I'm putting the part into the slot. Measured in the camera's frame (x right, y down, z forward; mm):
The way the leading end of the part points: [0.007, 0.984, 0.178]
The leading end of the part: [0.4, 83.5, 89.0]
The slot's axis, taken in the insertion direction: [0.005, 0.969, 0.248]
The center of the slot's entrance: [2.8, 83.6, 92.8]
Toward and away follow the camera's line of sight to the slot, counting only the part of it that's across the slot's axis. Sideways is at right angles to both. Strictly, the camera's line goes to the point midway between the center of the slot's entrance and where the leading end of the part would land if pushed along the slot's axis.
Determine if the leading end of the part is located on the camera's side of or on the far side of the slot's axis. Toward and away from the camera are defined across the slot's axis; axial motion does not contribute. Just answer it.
camera's side

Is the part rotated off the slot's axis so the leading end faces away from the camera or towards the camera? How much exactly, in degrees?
4 deg towards

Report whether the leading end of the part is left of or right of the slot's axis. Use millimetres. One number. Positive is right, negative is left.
-2
